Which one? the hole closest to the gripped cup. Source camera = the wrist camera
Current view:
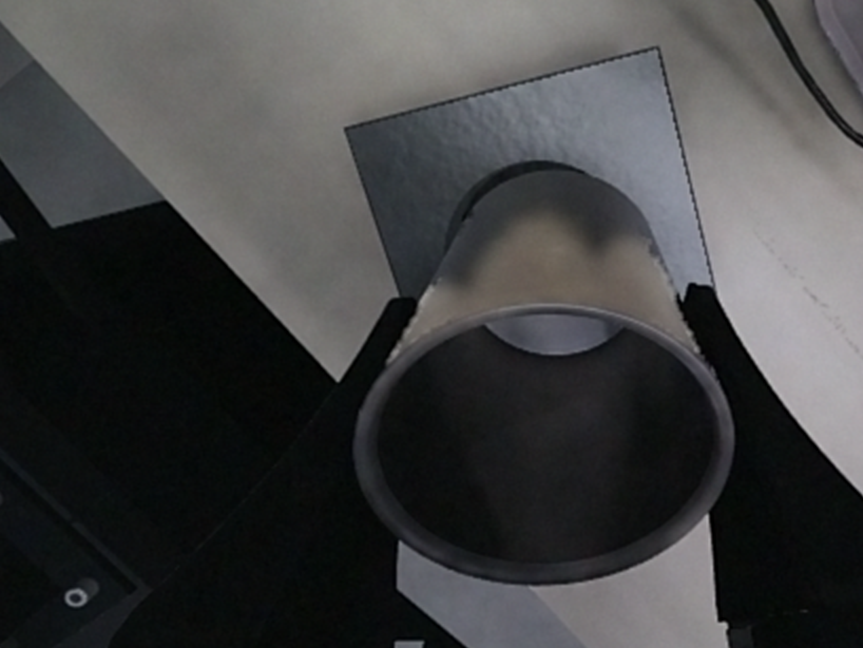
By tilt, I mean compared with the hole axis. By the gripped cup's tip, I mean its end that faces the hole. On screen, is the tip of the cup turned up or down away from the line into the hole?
up
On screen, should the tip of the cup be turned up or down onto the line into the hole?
down
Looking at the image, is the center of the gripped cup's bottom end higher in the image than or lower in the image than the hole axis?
lower
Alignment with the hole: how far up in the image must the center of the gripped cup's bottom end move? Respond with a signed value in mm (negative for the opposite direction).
2
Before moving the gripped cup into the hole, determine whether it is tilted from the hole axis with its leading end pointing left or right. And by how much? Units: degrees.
0°
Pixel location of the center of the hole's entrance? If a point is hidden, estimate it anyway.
[540, 256]
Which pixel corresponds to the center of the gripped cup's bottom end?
[557, 268]
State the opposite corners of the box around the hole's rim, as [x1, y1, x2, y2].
[444, 160, 634, 346]
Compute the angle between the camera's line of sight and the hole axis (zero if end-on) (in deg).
12°
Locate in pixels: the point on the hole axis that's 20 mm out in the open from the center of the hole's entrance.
[537, 267]
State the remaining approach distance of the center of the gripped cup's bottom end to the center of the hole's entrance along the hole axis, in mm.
Unclear from nearly end-on: roughly 11 to 29 mm. A side view would help.
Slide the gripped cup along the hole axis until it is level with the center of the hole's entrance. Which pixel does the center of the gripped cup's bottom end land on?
[558, 259]
